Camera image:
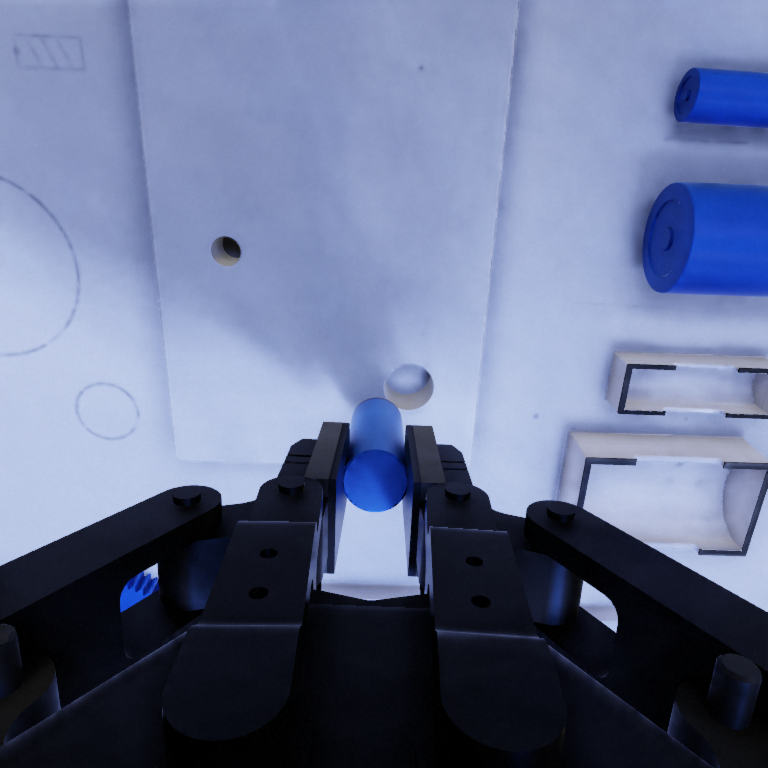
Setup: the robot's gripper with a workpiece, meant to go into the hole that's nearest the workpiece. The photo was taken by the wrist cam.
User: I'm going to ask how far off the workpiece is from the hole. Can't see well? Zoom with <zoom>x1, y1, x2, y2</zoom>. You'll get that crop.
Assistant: <zoom>240, 290, 490, 540</zoom>
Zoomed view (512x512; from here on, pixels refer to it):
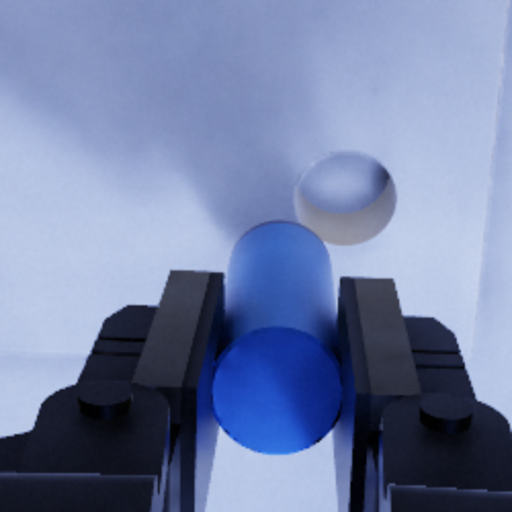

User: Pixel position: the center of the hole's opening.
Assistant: (345, 199)

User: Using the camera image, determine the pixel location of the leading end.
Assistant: (279, 269)

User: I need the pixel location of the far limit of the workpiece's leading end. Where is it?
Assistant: (282, 318)

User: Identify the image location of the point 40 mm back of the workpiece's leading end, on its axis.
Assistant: (276, 365)

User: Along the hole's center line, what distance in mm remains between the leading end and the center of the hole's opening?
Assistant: 15.5 mm

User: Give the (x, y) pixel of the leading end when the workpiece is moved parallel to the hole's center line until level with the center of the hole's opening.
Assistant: (280, 229)

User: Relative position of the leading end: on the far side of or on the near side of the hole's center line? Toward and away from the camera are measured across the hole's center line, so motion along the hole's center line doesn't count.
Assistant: far side

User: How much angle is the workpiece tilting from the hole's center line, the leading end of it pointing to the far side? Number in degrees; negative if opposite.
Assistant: 8.4

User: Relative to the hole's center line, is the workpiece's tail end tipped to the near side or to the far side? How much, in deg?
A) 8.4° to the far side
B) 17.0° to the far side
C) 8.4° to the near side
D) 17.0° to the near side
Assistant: C
